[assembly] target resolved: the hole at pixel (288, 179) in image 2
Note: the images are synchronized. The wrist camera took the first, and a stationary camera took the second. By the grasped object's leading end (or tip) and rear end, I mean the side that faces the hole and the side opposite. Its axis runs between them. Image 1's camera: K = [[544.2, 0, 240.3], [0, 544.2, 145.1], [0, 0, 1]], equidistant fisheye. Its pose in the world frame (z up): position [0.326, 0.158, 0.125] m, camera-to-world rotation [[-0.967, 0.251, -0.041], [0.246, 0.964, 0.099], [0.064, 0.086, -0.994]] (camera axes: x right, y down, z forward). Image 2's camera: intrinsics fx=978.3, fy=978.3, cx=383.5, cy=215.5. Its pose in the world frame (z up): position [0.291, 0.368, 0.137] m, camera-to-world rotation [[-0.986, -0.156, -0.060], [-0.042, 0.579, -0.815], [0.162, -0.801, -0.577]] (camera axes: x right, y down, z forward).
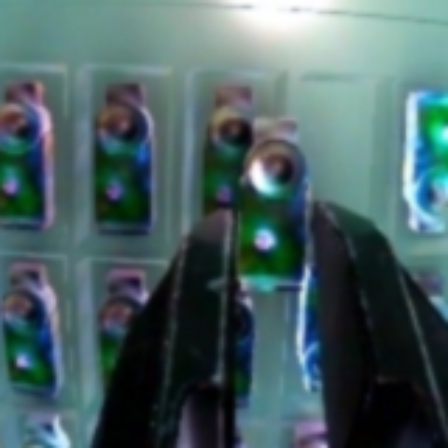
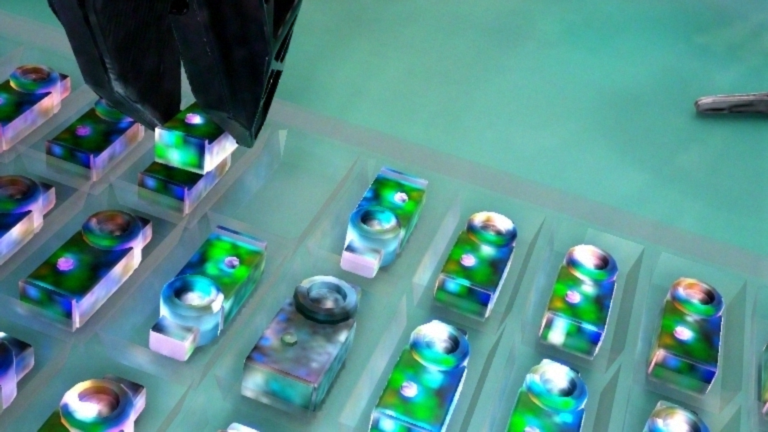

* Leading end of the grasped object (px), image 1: [272, 200]
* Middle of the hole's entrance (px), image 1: [342, 166]
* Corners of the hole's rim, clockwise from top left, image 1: [298, 70], [393, 76], [381, 255], [289, 256]
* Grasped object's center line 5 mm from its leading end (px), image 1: [273, 203]
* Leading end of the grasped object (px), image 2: [214, 138]
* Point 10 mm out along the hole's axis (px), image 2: [292, 143]
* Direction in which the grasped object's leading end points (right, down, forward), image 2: [-0.13, 0.85, 0.50]
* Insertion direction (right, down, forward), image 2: [-0.16, 0.80, 0.58]
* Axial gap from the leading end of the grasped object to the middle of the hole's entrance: 0.87 cm
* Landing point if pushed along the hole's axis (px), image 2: [211, 171]
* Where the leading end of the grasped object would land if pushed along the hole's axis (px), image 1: [267, 193]
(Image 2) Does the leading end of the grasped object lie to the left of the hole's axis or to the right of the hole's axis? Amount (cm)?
1.76 cm left
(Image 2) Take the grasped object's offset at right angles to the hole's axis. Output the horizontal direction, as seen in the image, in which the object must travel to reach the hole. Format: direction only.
right
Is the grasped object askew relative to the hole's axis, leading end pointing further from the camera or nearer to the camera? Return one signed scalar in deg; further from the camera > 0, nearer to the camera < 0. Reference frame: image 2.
-5
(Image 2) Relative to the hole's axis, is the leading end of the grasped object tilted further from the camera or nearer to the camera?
Nearer
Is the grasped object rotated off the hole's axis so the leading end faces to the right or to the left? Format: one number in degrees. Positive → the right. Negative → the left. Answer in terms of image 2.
+2
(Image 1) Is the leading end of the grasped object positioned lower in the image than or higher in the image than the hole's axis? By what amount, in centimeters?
0.57 cm lower
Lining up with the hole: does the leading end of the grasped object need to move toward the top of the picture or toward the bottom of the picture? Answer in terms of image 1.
Up
